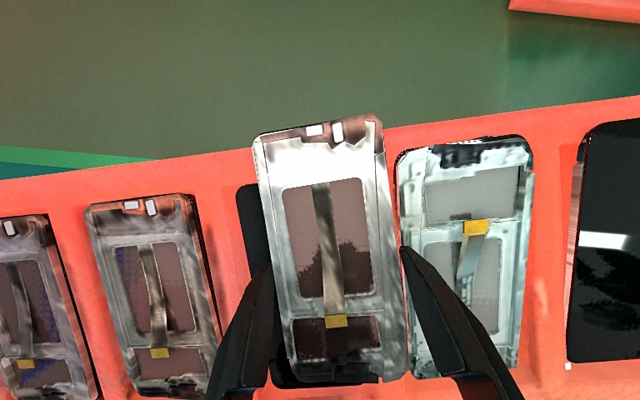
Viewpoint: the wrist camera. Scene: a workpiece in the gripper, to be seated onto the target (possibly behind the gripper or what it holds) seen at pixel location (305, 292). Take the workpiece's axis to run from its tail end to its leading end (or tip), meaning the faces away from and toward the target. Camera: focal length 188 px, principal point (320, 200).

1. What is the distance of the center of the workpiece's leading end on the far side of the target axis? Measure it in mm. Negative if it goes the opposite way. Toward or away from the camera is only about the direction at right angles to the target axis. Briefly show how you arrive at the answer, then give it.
Leading end at (333, 260), target at (305, 292)
Gap along the axis ≈ 12.2 mm
Pushed straight on, it lands at (333, 251)
Its miss has a component of 44.1 px to the near side
Scale that way ≈ 1.37 px/mm
Offset = 44.1 / 1.37 = 32.2 mm
=> -32.2
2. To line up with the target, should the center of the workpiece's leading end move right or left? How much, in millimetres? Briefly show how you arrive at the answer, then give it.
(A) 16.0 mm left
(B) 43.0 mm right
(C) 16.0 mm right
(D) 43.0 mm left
Leading end at (333, 260), target at (305, 292)
Gap along the axis ≈ 12.2 mm
Pushed straight on, it lands at (333, 251)
Its miss has a component of 23.7 px right
Scale that way ≈ 1.48 px/mm
Offset = 23.7 / 1.48 = 16.0 mm
=> A
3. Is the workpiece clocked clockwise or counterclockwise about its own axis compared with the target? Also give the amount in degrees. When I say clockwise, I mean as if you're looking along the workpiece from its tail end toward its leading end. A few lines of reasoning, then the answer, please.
Across its leading end, its midline runs from (273, 267) to (396, 253)
Matched to the target, that would run from (273, 266) to (396, 254)
So it's rolled about 1° counterclockwise
=> 1° counterclockwise
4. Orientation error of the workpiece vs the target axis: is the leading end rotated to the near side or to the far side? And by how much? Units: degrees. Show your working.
If it were straight, the workpiece would be seen about 27° from end-on
It's seen about 25° from end-on
Its tail end leans 27 - 25 = 2° to the near side, so its leading end points to the far side
=> 2° to the far side
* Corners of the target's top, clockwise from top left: (231, 185), (346, 170), (369, 385), (272, 390)
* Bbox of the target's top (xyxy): [231, 170, 369, 390]
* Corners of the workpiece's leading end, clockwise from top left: (249, 134), (382, 112), (408, 371), (294, 379)
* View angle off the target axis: 36°
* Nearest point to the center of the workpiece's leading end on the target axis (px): (303, 305)
